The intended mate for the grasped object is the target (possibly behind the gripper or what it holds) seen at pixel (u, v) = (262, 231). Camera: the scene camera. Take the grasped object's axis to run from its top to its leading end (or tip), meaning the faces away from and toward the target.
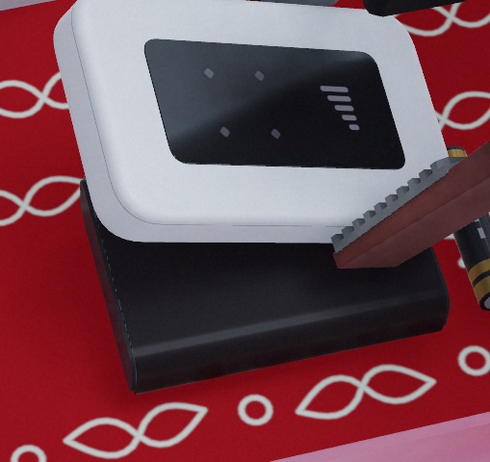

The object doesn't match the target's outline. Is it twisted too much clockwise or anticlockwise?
anticlockwise

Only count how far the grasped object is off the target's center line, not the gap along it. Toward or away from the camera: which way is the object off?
Away from the camera

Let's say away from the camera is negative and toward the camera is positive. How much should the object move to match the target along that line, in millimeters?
+10.2 mm

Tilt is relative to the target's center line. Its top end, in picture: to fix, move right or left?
left

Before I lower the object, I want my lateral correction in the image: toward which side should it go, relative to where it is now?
The right.

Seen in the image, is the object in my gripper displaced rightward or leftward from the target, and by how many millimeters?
Leftward, 6.2 mm

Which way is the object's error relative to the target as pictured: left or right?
Left
